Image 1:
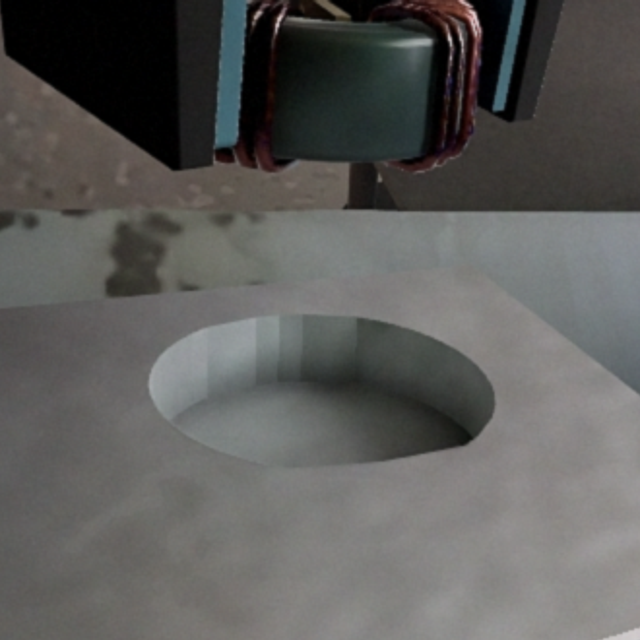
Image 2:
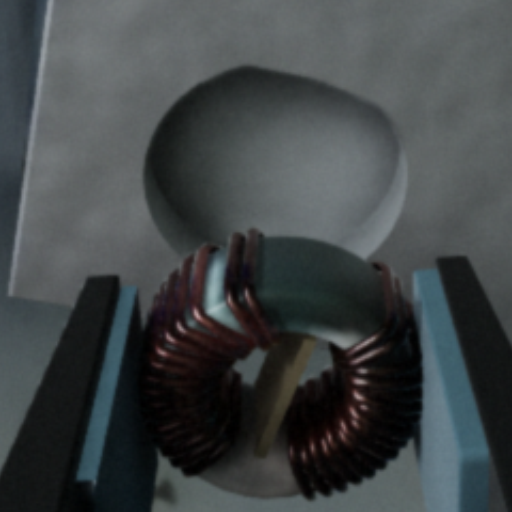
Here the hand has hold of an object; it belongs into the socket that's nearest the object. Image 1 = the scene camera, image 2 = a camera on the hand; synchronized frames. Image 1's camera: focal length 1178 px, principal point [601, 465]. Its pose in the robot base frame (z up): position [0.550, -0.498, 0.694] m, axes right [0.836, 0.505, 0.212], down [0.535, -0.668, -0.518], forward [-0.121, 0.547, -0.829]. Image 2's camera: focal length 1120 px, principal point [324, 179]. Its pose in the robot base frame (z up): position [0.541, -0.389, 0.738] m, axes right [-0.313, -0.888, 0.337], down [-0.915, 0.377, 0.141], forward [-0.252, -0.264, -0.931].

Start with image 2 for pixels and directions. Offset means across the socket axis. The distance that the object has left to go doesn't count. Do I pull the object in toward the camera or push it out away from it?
Pull it in toward the camera, 5 mm.

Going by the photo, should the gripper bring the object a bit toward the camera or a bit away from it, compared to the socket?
A bit toward the camera, 5 mm.

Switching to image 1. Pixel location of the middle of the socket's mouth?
[328, 383]

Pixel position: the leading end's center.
[307, 137]

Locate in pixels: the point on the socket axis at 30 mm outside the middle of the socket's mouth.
[340, 144]

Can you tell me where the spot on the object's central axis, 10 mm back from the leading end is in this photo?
[309, 46]

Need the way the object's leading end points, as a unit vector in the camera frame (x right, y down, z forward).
[-0.15, 0.86, 0.50]

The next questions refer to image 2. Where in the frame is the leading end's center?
[281, 325]

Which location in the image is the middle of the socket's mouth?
[276, 183]

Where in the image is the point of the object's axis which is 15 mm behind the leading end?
[283, 400]

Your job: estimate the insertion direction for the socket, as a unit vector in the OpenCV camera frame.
[-0.05, -0.51, 0.86]

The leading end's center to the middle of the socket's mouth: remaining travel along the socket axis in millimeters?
29 mm

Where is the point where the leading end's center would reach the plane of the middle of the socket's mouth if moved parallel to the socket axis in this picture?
[278, 212]

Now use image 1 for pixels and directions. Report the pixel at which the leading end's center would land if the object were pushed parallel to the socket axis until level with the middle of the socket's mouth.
[299, 366]

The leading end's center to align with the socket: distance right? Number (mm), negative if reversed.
4

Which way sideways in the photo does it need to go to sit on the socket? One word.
right

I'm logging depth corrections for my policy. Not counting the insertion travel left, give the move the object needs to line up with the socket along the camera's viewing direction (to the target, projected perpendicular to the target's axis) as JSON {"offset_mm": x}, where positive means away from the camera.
{"offset_mm": -4}

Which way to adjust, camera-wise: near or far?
Near.
